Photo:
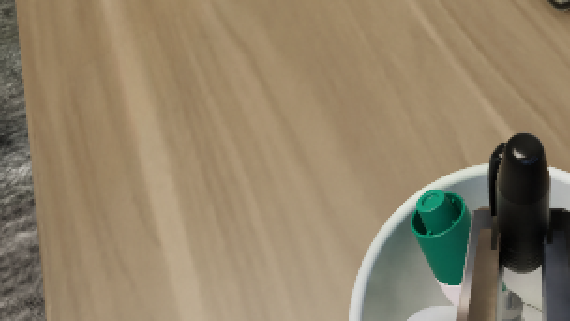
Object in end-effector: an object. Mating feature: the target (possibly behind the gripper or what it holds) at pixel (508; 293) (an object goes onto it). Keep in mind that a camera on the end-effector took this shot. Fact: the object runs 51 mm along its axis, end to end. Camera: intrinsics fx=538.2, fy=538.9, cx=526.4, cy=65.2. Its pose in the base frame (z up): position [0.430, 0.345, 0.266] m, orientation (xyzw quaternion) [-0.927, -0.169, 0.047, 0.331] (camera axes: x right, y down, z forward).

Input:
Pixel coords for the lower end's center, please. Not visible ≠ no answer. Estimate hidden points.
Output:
(522, 249)

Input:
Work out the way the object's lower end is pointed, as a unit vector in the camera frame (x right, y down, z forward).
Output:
[-0.01, 0.63, 0.77]

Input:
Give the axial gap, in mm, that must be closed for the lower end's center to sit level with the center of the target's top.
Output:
25.9 mm

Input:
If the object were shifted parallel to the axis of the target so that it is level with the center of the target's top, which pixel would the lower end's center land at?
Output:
(520, 281)

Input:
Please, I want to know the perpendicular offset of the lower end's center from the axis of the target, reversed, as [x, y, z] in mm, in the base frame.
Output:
[-2.3, -4.2, 0.0]

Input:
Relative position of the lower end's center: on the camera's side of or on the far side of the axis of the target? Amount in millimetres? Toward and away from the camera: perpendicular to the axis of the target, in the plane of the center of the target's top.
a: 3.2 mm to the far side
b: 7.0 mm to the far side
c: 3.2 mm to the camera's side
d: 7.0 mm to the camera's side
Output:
a

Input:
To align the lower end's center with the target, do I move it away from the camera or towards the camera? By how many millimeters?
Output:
Towards, 3.2 mm

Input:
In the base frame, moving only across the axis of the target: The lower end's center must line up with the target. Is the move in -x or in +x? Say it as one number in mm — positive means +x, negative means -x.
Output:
-2.3

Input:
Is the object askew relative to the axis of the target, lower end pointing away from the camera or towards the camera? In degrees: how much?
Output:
0 deg

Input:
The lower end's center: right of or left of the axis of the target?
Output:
Right

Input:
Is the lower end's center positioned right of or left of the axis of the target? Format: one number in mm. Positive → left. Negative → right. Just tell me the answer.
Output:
-3.5
